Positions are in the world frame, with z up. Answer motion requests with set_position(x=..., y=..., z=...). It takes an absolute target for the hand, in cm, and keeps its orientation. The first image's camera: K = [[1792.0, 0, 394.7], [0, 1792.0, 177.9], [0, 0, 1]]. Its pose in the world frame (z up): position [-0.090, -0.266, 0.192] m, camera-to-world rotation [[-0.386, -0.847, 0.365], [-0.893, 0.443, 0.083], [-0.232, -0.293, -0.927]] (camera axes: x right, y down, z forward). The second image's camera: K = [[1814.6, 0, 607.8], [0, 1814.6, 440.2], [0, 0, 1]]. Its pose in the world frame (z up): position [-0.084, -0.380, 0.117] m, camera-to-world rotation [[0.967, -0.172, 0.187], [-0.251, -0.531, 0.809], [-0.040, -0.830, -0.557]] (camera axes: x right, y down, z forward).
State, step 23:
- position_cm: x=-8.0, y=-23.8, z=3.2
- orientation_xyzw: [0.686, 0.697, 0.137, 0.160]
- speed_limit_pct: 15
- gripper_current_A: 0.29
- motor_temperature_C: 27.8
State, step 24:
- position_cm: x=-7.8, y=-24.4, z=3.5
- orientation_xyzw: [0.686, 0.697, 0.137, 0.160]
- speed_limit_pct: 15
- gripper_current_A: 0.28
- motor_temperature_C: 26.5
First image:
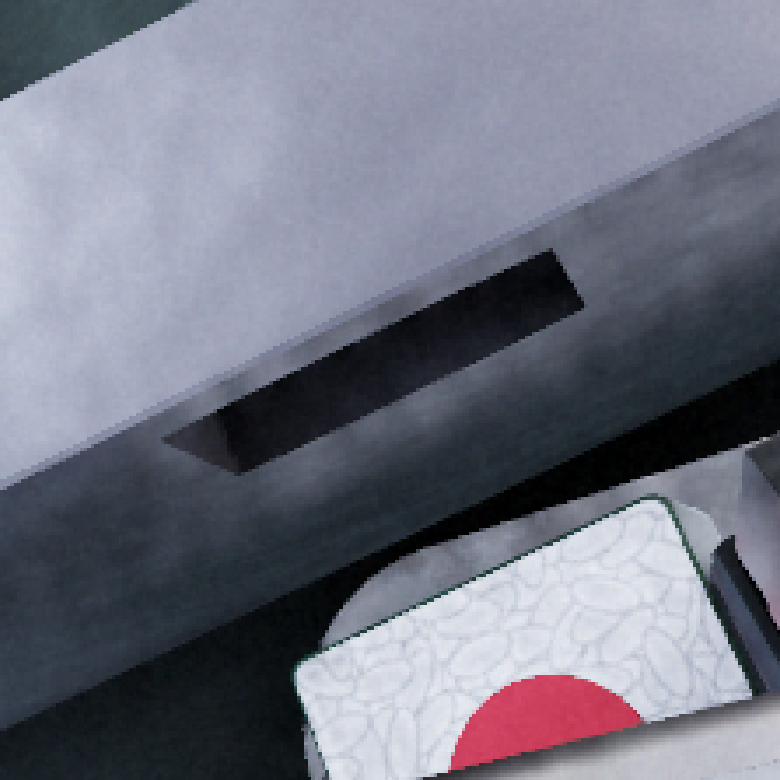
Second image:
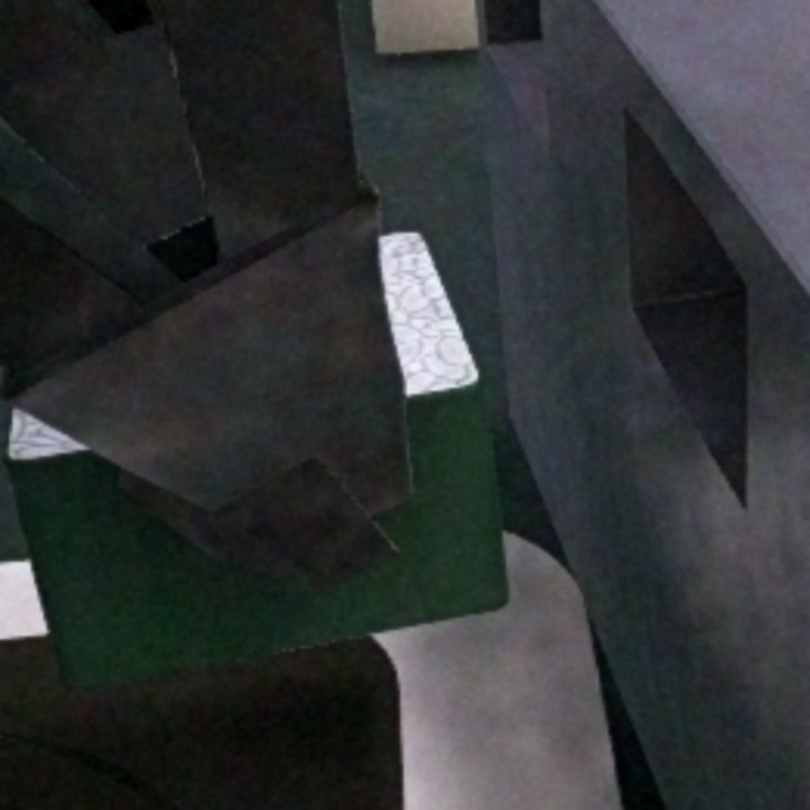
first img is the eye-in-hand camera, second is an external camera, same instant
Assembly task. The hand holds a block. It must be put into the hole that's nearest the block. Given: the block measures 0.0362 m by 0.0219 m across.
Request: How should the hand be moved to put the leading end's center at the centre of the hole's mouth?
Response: set_position(x=-5.7, y=-24.3, z=4.2)
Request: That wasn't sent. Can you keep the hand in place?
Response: set_position(x=-7.8, y=-24.4, z=3.5)
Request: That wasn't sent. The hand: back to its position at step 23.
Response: set_position(x=-8.0, y=-23.8, z=3.2)
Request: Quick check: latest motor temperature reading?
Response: 26.5 C
